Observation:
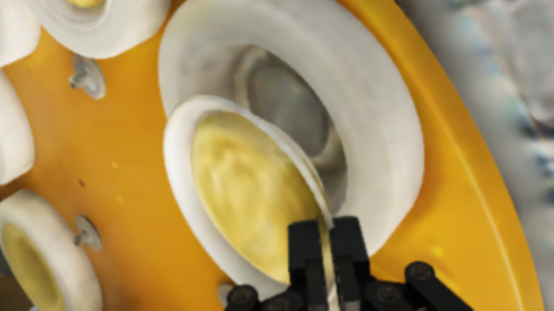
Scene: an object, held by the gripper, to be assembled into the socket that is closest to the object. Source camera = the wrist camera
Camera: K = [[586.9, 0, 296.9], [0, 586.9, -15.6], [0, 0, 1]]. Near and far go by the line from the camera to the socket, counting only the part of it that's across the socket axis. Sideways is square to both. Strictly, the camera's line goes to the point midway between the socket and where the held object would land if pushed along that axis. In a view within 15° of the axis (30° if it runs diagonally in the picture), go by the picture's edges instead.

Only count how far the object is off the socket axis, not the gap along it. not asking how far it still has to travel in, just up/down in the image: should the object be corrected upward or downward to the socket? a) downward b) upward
b
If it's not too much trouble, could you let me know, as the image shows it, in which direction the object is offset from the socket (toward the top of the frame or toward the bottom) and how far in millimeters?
Toward the bottom of the frame, 13.6 mm
